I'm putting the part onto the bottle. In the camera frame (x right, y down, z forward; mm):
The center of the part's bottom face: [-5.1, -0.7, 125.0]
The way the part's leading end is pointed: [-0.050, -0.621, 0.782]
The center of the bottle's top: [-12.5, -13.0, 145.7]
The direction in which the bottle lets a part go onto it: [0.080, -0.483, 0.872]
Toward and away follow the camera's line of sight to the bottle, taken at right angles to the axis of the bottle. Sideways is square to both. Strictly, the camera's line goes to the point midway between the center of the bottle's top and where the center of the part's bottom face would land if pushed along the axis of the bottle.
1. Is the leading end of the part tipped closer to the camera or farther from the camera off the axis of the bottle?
Closer
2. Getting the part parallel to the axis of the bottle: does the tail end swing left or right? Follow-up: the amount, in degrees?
9.9 degrees left
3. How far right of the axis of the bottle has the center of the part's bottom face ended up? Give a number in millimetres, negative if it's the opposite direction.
+9.0
